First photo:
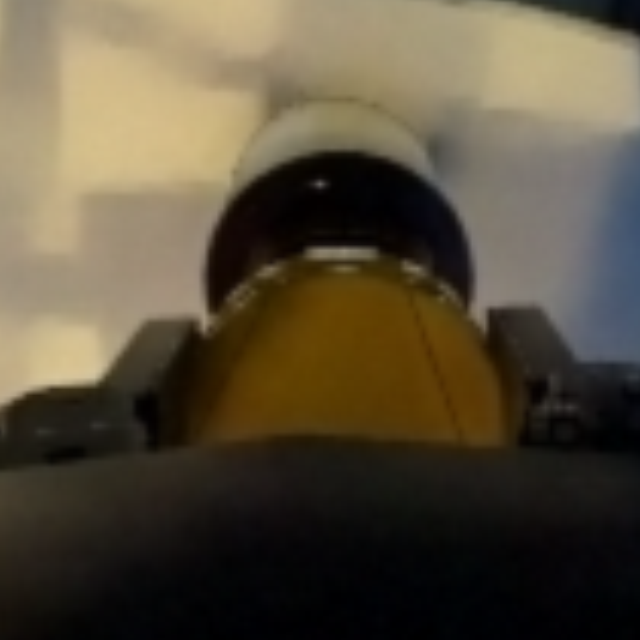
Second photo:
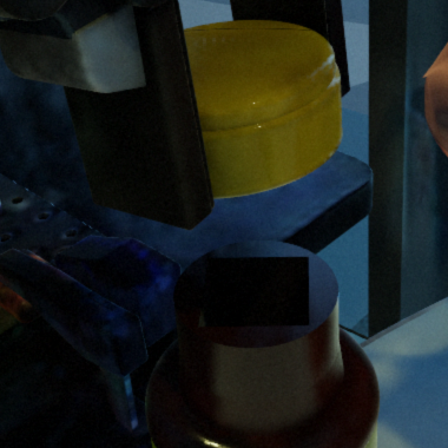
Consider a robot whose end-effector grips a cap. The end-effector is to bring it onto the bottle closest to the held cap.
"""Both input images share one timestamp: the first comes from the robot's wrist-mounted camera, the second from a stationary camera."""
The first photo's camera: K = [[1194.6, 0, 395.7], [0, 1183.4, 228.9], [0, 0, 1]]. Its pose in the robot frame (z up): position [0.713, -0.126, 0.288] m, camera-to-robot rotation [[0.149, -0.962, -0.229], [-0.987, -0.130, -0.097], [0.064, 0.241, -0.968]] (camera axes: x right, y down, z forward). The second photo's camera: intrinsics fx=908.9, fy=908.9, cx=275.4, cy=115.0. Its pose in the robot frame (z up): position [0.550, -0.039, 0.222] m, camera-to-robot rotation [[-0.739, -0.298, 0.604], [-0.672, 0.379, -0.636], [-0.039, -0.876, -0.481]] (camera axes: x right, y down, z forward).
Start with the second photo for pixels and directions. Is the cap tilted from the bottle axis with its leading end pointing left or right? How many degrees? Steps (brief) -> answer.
Leading end at [232, 140]
10 mm back along its center line: [225, 90]
If it were straight, that would be at [229, 91]
The difference has a component of 4.1 px left
At about 5.67 px/mm, that's 4.1 / 5.67 = 0.7 mm
Its rear end leans asin(0.7 / 10) = 4° that way, so its leading end points right
Answer: Right, 4°
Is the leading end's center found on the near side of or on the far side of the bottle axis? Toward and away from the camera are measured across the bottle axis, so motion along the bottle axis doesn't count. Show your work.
The second photo: leading end at [232, 140], bottle at [256, 290]
The first photo: leading end at [342, 393], bottle at [343, 330]
Let g be the gap along the axis, d the offset away from the second photo's camera, and s the offset to the right in the second photo
s ≈ -2.6 mm
In the second photo it looks 26.9 mm out along the axis: 0.77 g + 0.64 d + 0.01 s = 26.9
In the first photo it looks -0.6 mm across the axis (right is positive): 0.82 d + 0.57 s = -0.6
Solving: g = 34.1 mm, d = 1.1 mm
Answer: Far side
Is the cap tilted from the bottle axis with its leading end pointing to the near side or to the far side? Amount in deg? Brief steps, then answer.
Leading end at [232, 140]
10 mm back along its center line: [225, 90]
If it were straight, that would be at [229, 91]
The difference has a component of 1.3 px to the far side
At about 2.57 px/mm, that's 1.3 / 2.57 = 0.5 mm
Its rear end leans asin(0.5 / 10) = 3° that way, so its leading end points to the near side
Answer: Near side, 3°
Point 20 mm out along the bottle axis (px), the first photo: [346, 374]
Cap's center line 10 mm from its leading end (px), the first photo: [344, 417]
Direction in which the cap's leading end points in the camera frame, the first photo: [-0.06, -0.16, 0.99]
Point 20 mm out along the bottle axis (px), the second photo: [251, 206]
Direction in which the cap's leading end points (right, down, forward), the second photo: [0.11, 0.89, 0.44]
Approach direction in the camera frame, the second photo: [0.04, 0.88, 0.48]
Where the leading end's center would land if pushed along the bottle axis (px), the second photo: [243, 287]
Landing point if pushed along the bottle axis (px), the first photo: [338, 314]
